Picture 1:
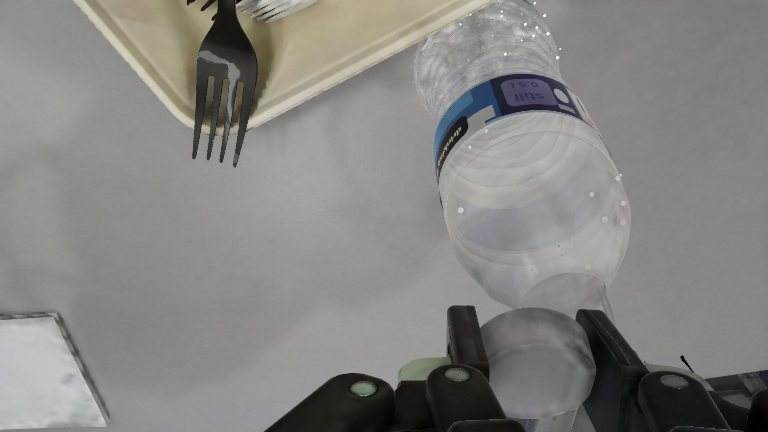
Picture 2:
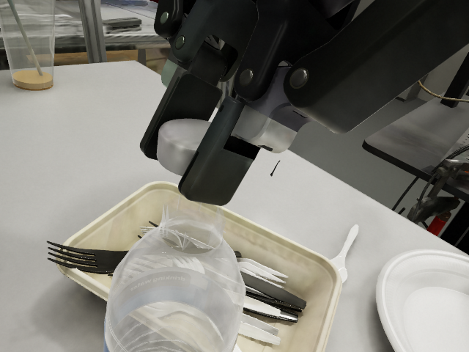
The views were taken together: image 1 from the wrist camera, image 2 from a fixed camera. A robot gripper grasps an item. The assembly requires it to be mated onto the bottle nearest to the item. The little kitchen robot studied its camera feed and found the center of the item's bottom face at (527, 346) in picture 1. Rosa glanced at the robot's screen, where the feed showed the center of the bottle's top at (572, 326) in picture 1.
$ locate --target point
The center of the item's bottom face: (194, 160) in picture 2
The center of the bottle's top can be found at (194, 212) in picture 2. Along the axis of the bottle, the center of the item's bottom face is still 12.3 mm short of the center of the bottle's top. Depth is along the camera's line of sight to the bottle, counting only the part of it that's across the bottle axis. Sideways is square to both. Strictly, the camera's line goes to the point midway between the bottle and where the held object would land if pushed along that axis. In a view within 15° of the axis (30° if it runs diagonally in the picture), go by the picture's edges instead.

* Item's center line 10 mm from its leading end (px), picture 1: (533, 377)
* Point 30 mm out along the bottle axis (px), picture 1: (604, 421)
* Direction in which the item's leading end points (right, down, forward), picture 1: [0.04, -0.61, 0.79]
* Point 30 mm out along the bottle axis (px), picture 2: (208, 143)
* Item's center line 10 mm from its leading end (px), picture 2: (197, 137)
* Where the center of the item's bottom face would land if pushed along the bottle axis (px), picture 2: (190, 185)
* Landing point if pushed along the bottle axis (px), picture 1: (518, 310)
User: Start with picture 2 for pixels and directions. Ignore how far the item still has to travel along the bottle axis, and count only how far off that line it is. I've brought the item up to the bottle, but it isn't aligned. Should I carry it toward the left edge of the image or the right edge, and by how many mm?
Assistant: The right edge, 3.9 mm
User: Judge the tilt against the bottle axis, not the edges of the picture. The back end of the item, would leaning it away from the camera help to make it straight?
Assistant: No
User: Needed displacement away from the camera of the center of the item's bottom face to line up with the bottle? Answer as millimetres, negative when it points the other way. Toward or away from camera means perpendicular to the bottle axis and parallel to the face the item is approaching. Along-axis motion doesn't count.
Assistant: -16.9
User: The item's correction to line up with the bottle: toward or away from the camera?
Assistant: Toward
